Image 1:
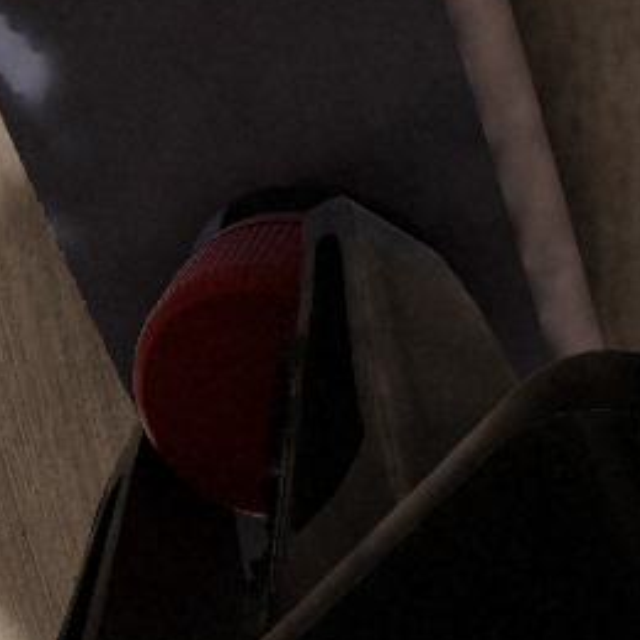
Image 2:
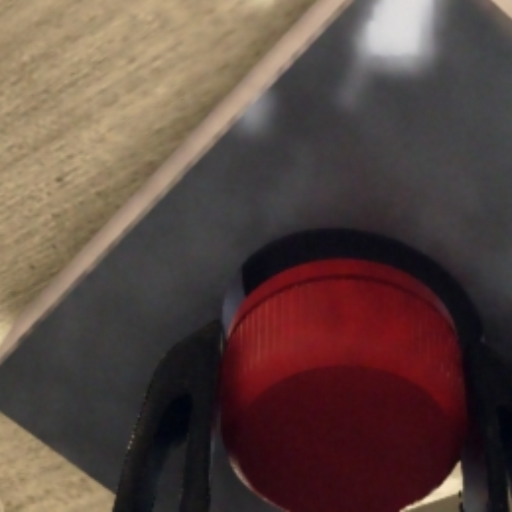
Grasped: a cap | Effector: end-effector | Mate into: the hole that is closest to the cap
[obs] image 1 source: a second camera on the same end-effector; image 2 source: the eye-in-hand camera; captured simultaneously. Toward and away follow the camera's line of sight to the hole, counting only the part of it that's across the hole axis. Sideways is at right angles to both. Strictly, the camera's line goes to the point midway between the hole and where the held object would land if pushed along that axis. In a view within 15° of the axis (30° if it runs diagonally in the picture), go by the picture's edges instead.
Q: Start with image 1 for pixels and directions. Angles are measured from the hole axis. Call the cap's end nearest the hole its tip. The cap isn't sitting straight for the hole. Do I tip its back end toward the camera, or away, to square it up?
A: Away
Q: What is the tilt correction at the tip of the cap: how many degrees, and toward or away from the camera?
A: 11.6° toward the camera
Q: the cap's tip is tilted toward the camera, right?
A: no
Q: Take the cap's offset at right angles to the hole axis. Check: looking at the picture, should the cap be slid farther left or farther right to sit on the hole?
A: Farther right
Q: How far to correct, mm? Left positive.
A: -1.8 mm
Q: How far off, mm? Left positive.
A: 1.8 mm
